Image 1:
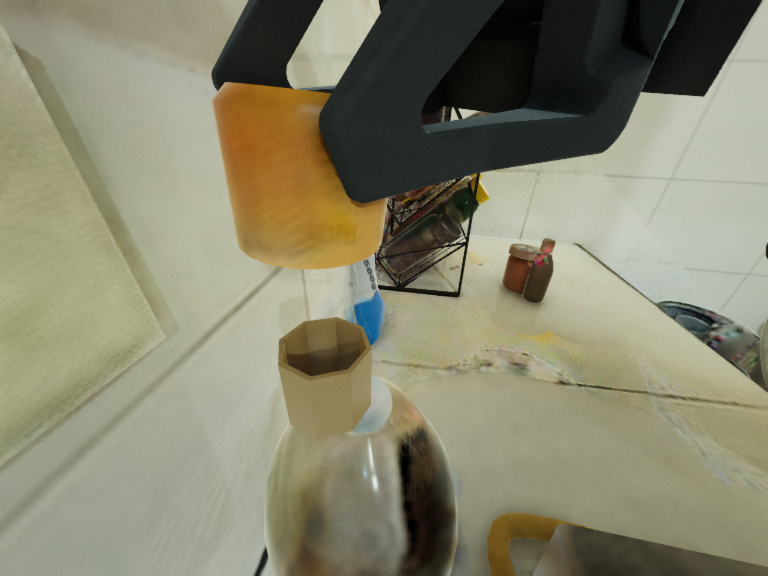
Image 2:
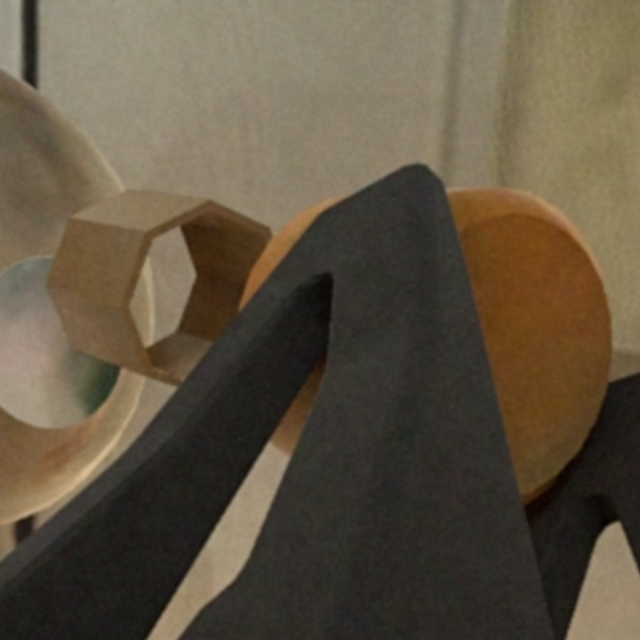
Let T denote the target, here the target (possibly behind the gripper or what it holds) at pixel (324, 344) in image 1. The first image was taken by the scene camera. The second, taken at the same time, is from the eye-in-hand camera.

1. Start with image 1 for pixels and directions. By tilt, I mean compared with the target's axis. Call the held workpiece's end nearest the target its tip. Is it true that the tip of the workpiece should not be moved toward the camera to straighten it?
No

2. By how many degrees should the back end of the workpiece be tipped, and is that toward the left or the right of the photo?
3°, toward the left.
